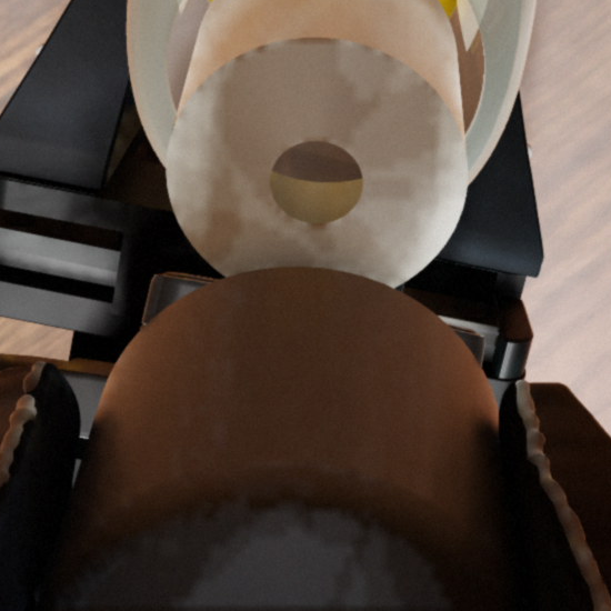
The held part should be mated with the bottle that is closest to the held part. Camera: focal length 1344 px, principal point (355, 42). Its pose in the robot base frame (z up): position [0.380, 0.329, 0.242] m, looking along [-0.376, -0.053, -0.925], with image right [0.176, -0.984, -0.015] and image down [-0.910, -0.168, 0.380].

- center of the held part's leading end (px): (298, 452)
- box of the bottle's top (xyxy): [166, 43, 467, 310]
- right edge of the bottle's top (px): (469, 195)
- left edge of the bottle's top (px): (162, 170)
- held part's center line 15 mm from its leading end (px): (289, 579)
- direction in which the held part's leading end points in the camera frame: [0.00, -0.29, 0.96]
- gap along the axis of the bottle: 16.6 mm
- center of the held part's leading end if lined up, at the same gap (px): (307, 288)
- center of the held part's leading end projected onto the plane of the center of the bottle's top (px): (308, 330)
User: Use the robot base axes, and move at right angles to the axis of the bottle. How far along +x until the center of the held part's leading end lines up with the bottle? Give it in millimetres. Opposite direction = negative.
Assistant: +15.0
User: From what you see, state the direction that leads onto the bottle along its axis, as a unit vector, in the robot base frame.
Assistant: [0.00, 0.00, -1.00]
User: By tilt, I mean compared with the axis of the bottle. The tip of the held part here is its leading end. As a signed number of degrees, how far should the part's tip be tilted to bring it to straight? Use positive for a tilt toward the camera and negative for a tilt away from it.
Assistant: +6°
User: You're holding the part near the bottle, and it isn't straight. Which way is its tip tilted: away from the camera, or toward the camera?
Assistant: away
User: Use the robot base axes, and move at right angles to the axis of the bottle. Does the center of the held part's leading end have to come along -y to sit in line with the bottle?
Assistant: no
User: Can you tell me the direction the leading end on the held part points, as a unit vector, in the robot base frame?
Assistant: [-0.10, -0.01, -1.00]
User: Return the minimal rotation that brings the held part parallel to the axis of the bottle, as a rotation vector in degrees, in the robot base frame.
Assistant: [0, -6, 0]
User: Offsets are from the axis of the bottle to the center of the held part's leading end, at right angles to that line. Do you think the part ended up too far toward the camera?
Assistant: No
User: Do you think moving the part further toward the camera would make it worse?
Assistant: No
